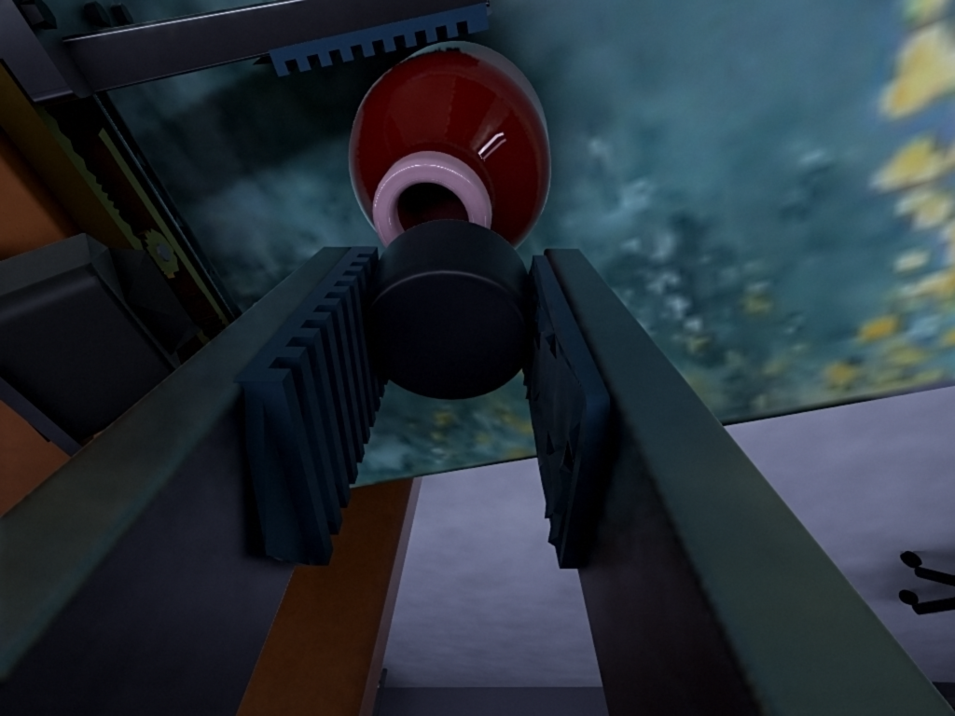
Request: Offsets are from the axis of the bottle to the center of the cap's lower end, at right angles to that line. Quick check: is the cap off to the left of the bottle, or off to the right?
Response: It's off to the right.

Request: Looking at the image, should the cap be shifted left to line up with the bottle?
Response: Yes

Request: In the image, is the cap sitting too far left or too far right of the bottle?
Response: Right

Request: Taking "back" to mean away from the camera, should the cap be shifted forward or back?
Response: forward

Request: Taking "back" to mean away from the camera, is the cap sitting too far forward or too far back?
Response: too far back

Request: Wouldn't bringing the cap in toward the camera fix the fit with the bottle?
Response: Yes

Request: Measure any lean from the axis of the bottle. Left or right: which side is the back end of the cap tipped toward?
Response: Right
